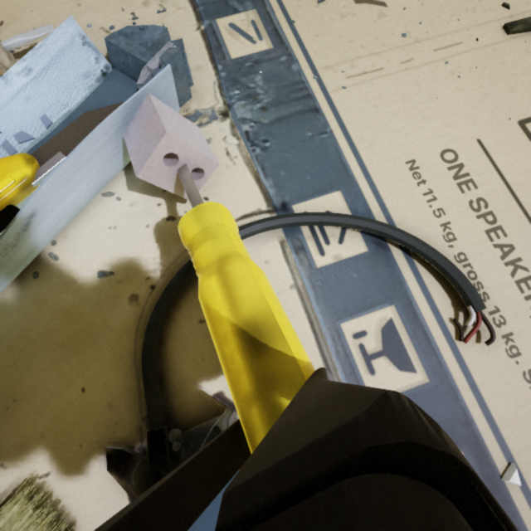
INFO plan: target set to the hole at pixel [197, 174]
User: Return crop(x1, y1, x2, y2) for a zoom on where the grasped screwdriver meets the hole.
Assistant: crop(150, 100, 250, 200)
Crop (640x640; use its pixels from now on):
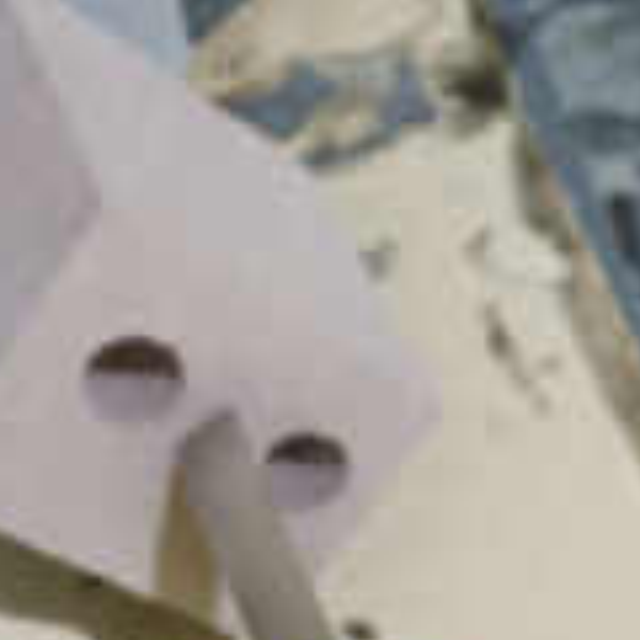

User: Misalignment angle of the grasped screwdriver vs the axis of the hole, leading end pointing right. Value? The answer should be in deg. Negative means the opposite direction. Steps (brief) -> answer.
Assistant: Leading end at [202, 428]
20 mm back along its center line: [262, 567]
If it were straight, that would be at [266, 568]
The difference has a component of 3.6 px left
At about 12.5 px/mm, that's 3.6 / 12.5 = 0.3 mm
Its tail end leans asin(0.3 / 20) = 1° that way, so its leading end points right
Answer: 1

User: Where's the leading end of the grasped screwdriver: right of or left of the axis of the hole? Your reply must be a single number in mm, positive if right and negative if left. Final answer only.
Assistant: -6.3

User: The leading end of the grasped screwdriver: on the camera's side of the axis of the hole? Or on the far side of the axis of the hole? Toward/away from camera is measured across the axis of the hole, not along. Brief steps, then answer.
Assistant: Leading end at [202, 428], hole at [304, 474]
Gap along the axis ≈ 0.3 mm
Pushed straight in, it lands at [201, 426]
Its miss has a component of 85.0 px towards the camera
Scale that way ≈ 9.84 px/mm
Offset = 85.0 / 9.84 = 8.6 mm
Answer: camera's side
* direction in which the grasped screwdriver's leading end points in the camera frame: [-0.39, -0.74, 0.55]
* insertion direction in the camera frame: [-0.41, -0.74, 0.54]
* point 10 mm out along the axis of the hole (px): [336, 539]
